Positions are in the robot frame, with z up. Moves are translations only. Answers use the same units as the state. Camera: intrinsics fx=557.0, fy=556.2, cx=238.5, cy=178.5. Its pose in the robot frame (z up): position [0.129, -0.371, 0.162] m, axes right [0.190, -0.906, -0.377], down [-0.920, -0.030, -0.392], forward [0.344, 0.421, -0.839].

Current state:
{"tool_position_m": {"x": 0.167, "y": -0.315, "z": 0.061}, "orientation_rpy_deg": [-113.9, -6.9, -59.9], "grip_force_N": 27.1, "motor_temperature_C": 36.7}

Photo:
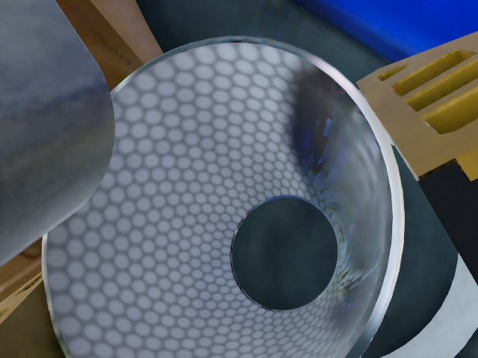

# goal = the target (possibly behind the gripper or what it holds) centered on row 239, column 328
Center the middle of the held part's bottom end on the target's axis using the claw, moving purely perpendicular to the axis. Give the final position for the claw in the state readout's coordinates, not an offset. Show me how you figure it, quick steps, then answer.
Now at {"x": 0.167, "y": -0.315, "z": 0.061}
Move by {"x": 0.010, "y": -0.006, "z": 0.000}
x: 0.167 + 0.010 = 0.177
y: -0.315 - 0.006 = -0.321
z: 0.061 + 0.000 = 0.061
Answer: {"x": 0.177, "y": -0.321, "z": 0.061}
